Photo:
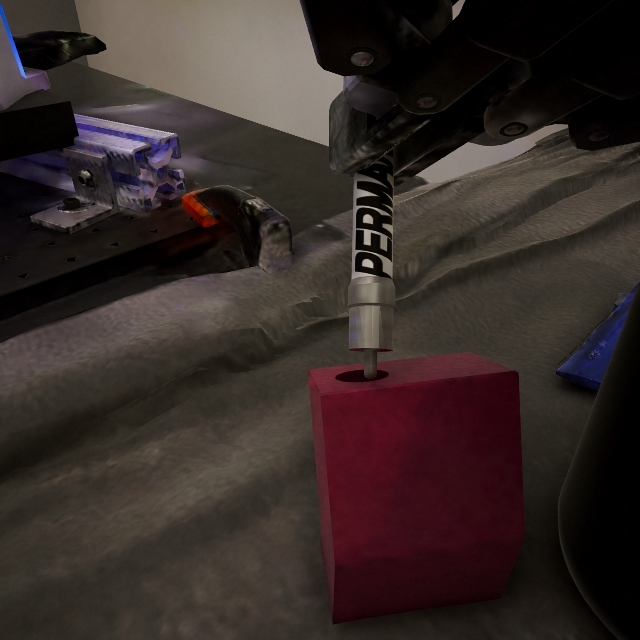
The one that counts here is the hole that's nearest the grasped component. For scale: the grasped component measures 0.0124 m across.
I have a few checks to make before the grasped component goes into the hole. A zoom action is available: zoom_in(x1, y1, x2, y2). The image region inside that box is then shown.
zoom_in(260, 210, 470, 420)
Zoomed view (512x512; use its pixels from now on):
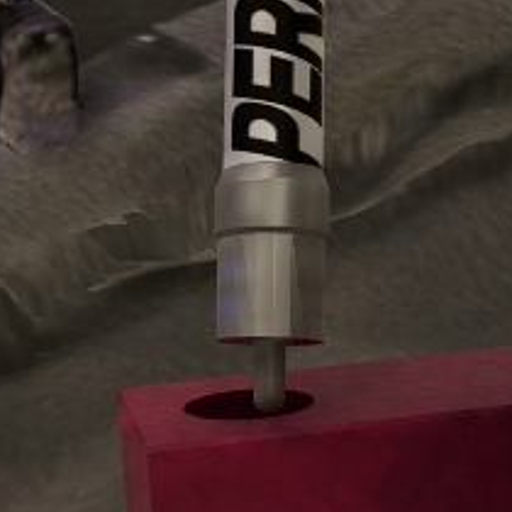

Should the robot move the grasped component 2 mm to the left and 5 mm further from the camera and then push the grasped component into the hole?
No. Swing the grasped component's rear end 5° to the left and 16° nearer to the camera, pivoting on its leading end. Then make that move, and guide it straight in.

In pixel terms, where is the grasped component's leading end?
(269, 413)

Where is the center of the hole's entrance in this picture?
(248, 403)

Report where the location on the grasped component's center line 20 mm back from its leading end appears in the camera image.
(271, 227)

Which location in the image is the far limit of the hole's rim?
(247, 389)

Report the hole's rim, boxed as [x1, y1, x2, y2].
[183, 388, 314, 420]

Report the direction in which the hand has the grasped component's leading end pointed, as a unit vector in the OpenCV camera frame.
[-0.03, 0.99, -0.14]

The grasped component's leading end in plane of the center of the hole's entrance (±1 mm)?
Yes

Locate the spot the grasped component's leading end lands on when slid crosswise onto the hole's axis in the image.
(248, 403)

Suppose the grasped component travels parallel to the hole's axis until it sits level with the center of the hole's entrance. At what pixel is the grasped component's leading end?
(269, 413)

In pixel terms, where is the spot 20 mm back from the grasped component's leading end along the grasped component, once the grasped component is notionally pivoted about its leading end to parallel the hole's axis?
(255, 225)
